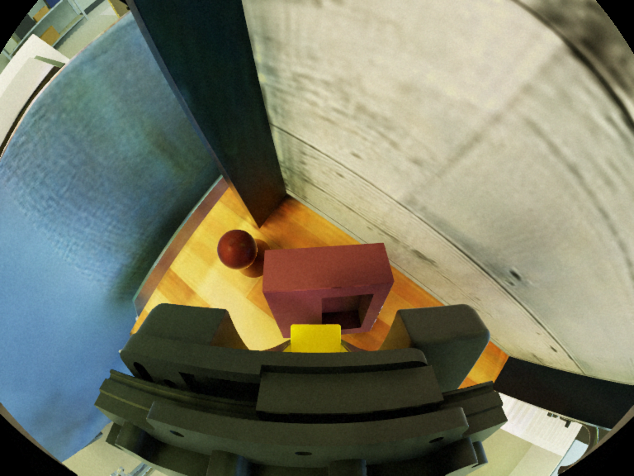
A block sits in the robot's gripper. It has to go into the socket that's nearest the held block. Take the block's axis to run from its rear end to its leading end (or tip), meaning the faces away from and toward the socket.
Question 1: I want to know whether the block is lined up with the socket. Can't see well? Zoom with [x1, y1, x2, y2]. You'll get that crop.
[210, 230, 390, 410]
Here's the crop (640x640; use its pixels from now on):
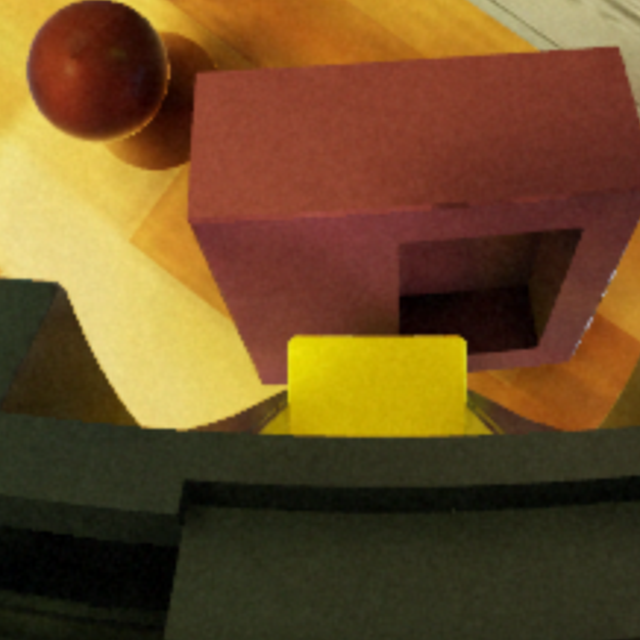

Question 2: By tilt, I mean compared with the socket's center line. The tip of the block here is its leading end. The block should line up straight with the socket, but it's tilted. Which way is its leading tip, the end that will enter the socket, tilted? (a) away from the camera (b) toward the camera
b

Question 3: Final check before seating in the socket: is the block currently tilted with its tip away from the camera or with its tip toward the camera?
It is tilted with its tip 13.0° toward the camera.

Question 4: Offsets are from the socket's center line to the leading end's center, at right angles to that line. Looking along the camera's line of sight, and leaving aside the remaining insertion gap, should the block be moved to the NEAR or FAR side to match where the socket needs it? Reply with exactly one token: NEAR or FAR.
FAR

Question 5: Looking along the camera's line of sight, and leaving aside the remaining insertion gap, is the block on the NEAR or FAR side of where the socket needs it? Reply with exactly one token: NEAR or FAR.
NEAR
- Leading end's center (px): (378, 353)
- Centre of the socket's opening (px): (479, 304)
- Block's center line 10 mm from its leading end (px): (378, 404)
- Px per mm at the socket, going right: 4.9
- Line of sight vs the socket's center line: 68.4°
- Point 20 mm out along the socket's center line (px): (490, 396)
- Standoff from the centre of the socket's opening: 11 mm
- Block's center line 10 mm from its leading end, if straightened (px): (382, 402)
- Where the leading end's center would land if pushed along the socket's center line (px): (375, 304)
